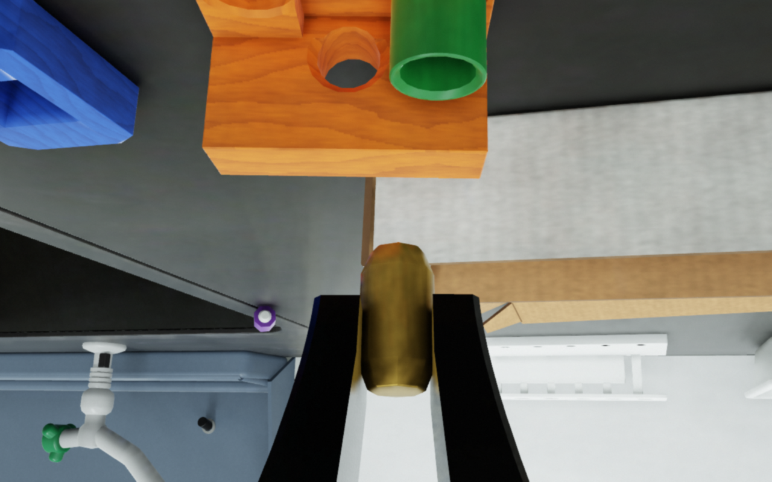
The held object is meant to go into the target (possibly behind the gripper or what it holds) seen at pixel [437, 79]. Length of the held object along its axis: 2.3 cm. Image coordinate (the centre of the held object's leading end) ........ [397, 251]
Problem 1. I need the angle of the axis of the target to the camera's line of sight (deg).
62 degrees
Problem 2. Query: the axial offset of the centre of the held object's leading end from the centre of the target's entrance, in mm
34.8 mm
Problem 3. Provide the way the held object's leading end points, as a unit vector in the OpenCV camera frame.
[0.01, -0.91, 0.40]
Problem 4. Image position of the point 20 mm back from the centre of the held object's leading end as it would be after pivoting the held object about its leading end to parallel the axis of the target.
[394, 375]
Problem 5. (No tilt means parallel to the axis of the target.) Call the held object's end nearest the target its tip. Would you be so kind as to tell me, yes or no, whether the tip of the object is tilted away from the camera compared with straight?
Yes
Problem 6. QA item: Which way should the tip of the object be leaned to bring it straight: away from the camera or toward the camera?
The tip should be leaned 9° toward the camera.
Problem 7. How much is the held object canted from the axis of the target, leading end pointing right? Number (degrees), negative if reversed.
-1
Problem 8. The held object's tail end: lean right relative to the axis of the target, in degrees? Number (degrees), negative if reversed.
1
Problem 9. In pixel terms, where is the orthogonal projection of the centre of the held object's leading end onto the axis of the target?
[436, 262]
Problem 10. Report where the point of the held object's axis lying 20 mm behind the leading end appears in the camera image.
[396, 372]
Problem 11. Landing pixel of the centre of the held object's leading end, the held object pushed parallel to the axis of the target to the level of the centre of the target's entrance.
[402, 61]
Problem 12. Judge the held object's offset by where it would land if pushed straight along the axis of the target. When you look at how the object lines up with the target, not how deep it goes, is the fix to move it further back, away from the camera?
Yes
